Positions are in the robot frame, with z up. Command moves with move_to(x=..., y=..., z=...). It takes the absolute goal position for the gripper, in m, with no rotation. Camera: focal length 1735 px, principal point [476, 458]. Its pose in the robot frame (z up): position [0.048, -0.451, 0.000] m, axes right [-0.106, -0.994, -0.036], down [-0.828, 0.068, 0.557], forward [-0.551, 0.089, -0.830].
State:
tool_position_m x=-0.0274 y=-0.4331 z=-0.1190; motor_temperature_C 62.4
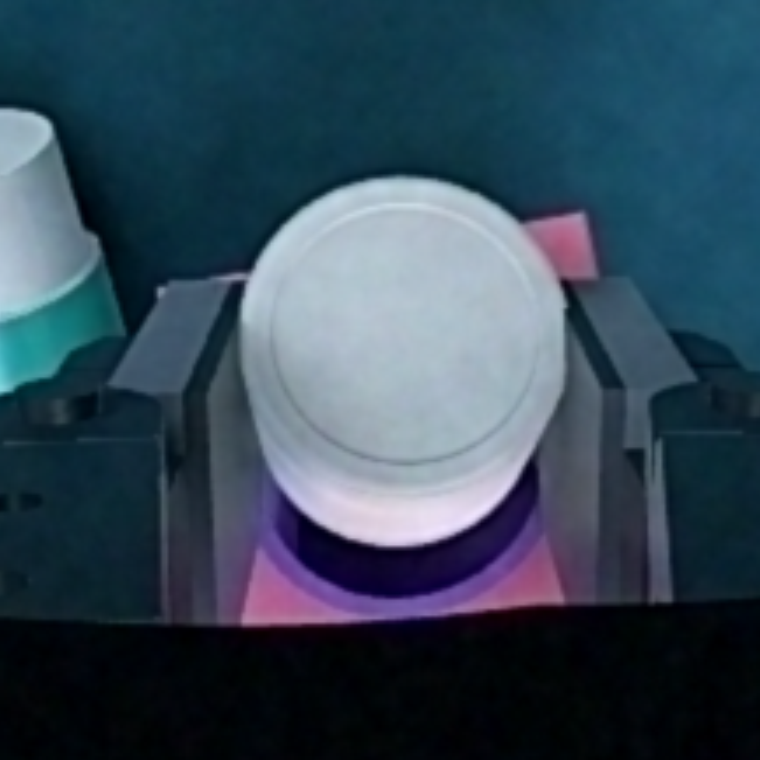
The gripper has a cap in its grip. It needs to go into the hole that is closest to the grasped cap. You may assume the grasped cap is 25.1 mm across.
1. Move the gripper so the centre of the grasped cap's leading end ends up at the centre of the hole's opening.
move_to(x=-0.0329, y=-0.4330, z=-0.1179)
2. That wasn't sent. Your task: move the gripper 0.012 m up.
move_to(x=-0.0274, y=-0.4331, z=-0.1070)
